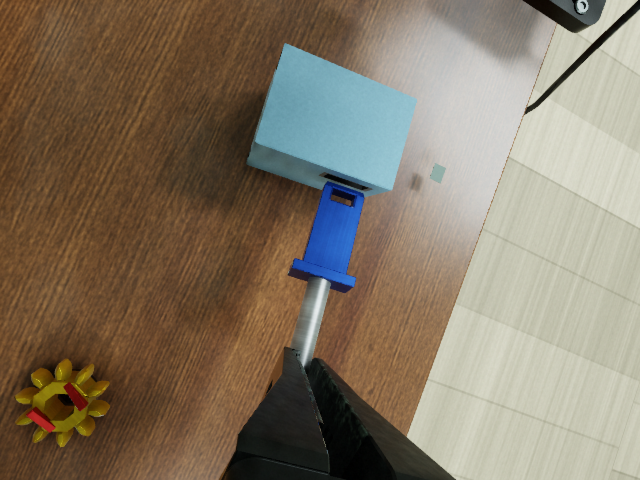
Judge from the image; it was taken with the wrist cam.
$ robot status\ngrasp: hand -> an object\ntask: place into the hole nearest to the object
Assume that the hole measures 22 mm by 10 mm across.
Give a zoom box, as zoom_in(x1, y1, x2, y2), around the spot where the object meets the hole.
zoom_in(250, 90, 490, 330)
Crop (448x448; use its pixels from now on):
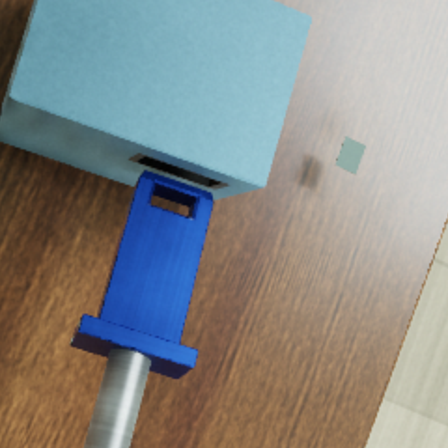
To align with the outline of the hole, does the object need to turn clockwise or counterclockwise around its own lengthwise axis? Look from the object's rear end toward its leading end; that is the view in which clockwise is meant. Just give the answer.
clockwise
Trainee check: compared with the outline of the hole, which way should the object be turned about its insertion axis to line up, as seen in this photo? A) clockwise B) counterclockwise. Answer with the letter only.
A
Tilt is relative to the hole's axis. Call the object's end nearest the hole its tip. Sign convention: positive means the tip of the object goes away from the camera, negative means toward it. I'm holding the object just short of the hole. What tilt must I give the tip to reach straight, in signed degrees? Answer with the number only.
-18
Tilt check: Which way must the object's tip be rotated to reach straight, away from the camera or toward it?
The tip must be rotated 18° toward the camera.
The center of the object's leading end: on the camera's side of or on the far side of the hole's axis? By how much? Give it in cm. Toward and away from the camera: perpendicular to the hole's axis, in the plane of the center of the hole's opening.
Can't tell exactly from this view: probably between 1.4 cm to the camera's side and 0.4 cm to the camera's side. A closer look or another angle would help.
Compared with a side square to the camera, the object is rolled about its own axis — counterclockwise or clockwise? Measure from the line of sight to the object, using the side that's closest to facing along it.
clockwise
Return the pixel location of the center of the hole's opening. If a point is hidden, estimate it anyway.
(178, 172)
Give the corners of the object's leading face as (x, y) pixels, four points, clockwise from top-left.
(143, 167), (214, 191), (205, 203), (137, 180)
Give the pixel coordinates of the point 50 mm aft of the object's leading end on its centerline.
(127, 368)
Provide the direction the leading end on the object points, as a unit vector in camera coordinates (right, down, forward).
[0.25, -0.89, 0.37]
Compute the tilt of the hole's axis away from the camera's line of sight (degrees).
78°
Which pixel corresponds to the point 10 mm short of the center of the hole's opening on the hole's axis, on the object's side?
(168, 207)
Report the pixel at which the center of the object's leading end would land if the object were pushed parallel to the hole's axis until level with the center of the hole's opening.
(181, 166)
